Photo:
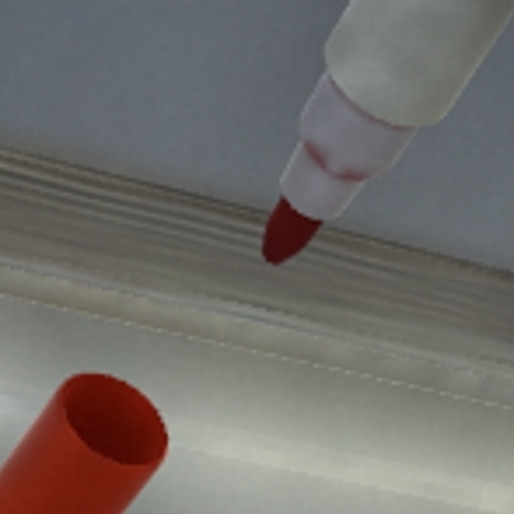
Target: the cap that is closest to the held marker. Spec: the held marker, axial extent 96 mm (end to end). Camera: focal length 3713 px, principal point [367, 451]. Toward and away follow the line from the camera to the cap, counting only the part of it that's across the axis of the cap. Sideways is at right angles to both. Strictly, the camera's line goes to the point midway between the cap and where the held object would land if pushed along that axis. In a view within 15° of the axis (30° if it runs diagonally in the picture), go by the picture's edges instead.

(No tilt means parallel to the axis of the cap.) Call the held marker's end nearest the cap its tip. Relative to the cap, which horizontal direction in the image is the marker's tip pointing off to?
Right
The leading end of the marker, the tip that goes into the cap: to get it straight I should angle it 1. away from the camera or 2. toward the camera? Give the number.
1
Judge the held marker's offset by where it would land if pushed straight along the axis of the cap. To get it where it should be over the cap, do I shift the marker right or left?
left
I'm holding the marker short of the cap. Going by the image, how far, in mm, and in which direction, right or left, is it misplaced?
2.0 mm, right
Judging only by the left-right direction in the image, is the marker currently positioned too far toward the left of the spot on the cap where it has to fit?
No
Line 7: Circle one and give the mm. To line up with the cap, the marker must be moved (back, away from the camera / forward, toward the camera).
Forward, toward the camera, 3.2 mm
